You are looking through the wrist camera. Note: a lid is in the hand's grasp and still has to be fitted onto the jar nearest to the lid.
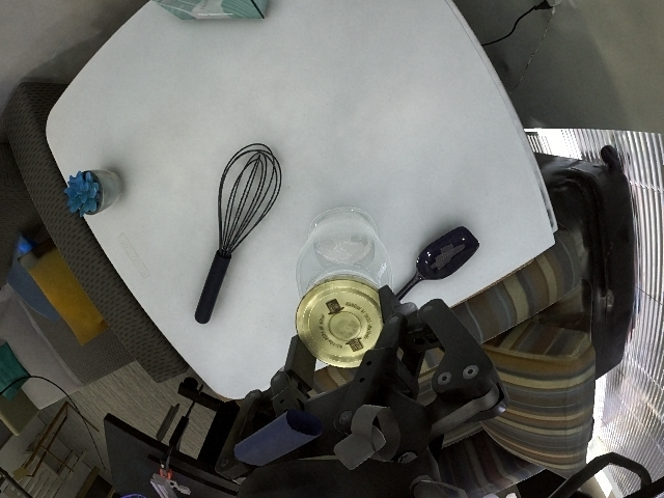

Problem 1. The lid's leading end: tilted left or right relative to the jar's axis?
Right
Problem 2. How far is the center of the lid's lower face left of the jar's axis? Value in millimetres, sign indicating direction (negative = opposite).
-1
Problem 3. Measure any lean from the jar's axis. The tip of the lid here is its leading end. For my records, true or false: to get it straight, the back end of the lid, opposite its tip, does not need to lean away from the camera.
False
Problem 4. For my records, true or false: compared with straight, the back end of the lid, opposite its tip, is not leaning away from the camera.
True
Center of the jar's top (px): (345, 306)
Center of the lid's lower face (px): (346, 319)
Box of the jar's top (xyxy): [304, 268, 385, 339]
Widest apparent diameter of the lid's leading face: 96 px
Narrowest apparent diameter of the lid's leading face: 86 px
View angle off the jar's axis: 29°
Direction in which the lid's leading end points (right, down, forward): [0.15, -0.22, 0.96]
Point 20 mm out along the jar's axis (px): (345, 320)
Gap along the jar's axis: 18 mm
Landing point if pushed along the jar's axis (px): (345, 306)
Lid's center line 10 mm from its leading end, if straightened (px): (346, 327)
